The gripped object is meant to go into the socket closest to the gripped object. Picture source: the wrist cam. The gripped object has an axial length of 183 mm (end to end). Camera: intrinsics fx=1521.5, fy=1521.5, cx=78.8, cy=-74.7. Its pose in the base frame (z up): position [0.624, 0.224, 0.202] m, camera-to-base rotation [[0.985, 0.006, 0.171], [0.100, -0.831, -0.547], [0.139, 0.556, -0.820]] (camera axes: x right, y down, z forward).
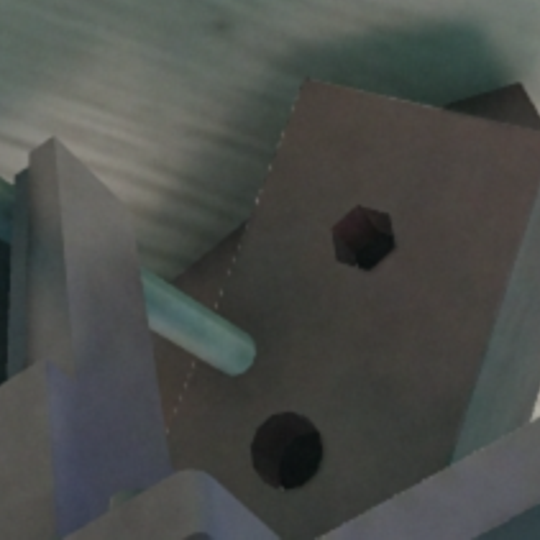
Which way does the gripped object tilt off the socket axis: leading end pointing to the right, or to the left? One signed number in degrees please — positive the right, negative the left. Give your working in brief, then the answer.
Leading end at (239, 355)
50 mm back along its center line: (22, 222)
If it were straight, that would be at (88, 235)
The difference has a component of 70.8 px to the left
At about 7.44 px/mm, that's 70.8 / 7.44 = 9.5 mm
Its tail end leans asin(9.5 / 50) = 11° that way, so its leading end points to the right
Final answer: 11

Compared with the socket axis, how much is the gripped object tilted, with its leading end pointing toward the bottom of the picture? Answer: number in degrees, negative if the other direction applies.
4

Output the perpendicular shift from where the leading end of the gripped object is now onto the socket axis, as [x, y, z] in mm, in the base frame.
[0.6, -3.2, 10.5]

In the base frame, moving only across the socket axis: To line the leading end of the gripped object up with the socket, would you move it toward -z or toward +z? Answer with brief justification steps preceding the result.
Move to the right ≈ 2.0 mm, along [0.82, 0.49, 0.29]
Move toward the bottom of the picture ≈ 10.8 mm, along [-0.09, -0.39, 0.92]
z: 2.0 × 0.29 + 10.8 × 0.92 = 10.5 mm
Final answer: +z

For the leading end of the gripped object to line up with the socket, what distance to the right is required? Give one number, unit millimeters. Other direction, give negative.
2.0

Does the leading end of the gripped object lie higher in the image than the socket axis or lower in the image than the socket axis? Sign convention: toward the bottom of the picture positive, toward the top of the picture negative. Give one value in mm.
-10.8

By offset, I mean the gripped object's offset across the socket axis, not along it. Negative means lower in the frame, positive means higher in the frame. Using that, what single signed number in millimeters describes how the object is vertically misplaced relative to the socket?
+10.8 mm

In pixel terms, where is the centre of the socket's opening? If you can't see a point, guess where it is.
(286, 450)

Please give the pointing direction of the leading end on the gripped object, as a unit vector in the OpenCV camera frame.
[0.60, 0.50, 0.62]

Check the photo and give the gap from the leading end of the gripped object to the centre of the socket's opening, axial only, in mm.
12.2

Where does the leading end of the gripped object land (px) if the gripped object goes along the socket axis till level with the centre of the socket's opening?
(268, 378)
